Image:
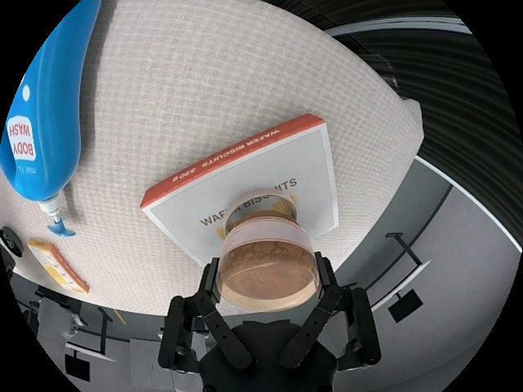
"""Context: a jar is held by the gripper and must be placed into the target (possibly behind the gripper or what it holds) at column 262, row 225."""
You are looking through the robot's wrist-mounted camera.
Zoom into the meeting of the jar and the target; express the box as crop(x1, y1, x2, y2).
crop(190, 160, 330, 300)
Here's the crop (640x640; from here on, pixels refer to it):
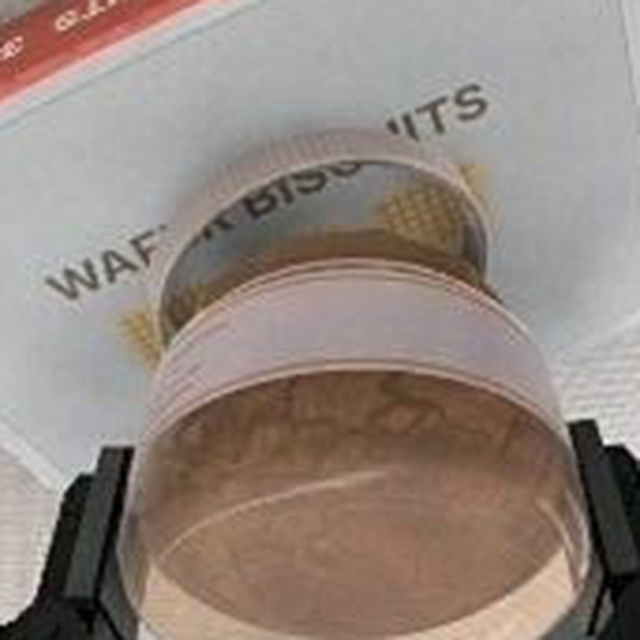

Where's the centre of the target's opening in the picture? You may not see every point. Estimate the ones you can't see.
[329, 299]

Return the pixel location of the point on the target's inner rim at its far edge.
[365, 390]

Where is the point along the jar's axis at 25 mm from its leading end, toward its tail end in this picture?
[351, 452]

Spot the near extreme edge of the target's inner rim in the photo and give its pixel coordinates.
[283, 178]

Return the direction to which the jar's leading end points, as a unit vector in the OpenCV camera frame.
[0.01, -0.48, 0.88]

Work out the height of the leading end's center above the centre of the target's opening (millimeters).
18.6

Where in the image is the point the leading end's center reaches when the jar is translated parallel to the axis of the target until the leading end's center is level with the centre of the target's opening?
[327, 311]

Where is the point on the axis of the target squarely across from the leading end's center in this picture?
[352, 357]

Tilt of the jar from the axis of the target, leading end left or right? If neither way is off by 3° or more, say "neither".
right

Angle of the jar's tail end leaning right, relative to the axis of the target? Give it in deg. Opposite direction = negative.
-13

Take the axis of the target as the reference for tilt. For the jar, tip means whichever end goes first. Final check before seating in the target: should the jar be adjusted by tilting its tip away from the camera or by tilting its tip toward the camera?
It should be adjusted by tilting its tip 11° toward the camera.

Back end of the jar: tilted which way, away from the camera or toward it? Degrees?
Toward the camera, 11°

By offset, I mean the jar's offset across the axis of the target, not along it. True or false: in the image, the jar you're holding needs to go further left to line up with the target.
False

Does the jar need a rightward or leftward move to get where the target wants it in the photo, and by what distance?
Rightward, 1.5 mm

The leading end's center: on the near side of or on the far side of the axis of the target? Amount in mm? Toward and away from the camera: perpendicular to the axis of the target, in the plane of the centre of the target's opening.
3.7 mm to the far side

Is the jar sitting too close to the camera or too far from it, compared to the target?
Too far
